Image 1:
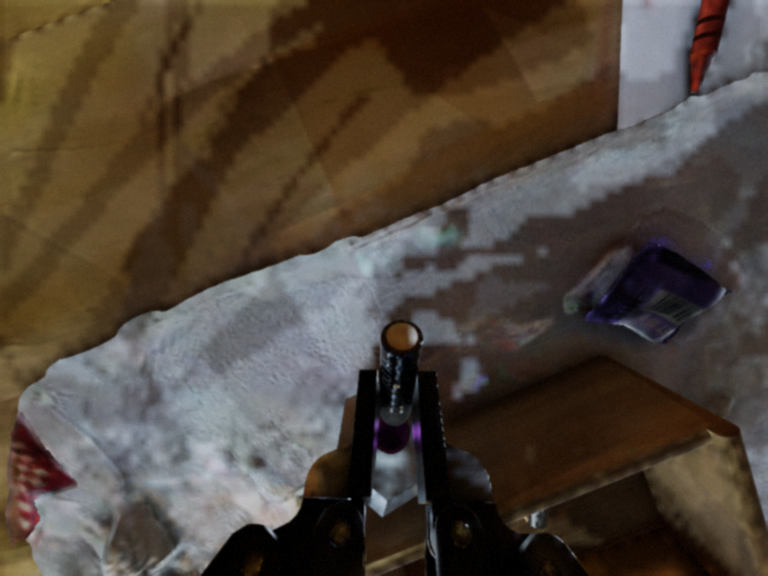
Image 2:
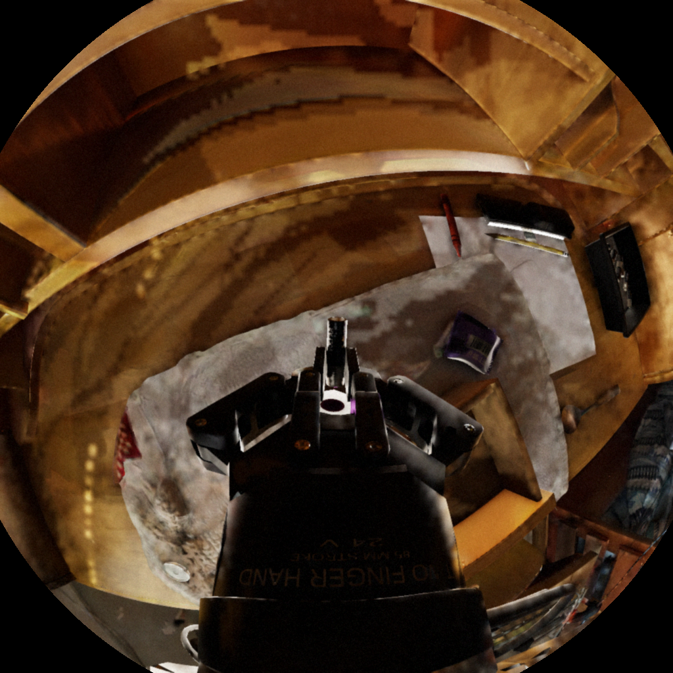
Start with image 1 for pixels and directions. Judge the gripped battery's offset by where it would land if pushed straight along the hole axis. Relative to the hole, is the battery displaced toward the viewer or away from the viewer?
Away from the viewer
